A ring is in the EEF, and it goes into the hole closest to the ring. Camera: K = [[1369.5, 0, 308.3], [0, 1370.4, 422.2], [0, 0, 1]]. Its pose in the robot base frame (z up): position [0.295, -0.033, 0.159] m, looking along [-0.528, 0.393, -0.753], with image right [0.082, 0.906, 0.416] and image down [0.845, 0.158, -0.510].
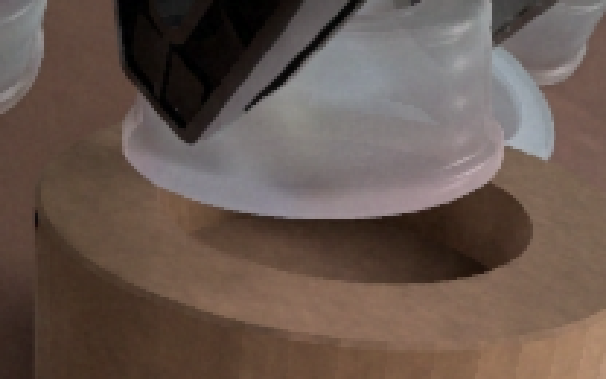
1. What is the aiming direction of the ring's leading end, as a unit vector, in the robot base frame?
[0.45, 0.31, -0.84]
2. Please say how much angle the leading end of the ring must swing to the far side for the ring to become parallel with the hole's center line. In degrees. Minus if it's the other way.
-0.9
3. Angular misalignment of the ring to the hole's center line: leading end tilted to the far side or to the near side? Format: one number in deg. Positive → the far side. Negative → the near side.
0.9
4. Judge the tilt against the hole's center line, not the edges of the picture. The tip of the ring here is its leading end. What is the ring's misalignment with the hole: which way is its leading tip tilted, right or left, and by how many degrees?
Right, 4.1 degrees
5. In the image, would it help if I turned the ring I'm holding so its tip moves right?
No
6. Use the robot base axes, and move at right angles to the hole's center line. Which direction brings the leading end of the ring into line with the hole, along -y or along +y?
+y
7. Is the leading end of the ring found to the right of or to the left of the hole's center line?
Left
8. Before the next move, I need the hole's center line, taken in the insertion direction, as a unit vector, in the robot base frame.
[0.45, 0.24, -0.86]
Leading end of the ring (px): [313, 146]
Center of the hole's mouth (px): [345, 202]
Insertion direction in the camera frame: [-0.10, 0.86, 0.51]
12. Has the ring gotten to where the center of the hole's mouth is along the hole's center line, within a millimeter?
No
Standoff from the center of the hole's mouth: 6.6 mm
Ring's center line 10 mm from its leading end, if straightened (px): [322, 62]
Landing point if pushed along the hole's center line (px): [307, 198]
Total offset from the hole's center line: 4.6 mm
